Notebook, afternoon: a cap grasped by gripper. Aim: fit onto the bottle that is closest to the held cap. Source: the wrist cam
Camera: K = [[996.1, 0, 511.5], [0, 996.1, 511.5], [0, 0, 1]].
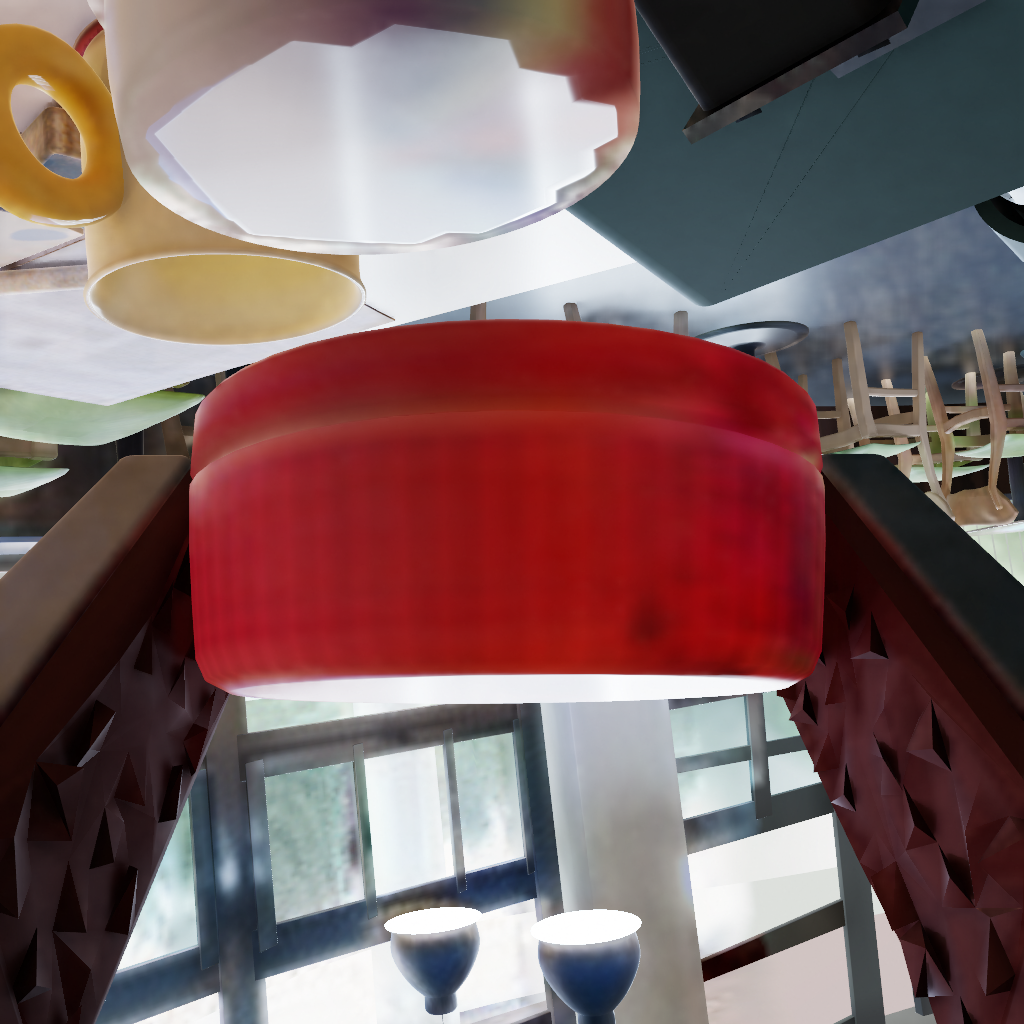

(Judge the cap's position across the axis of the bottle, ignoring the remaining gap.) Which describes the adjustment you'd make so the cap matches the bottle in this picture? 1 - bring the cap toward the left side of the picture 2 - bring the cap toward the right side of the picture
1
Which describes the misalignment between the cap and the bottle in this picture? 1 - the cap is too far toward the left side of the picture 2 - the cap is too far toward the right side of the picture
2
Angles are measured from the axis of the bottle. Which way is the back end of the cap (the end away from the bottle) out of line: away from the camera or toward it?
Toward it
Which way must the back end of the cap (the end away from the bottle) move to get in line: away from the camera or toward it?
Away from the camera
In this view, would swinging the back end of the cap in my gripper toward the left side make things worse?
Yes
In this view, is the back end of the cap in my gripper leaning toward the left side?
Yes
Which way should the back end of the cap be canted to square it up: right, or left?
It should be canted right.
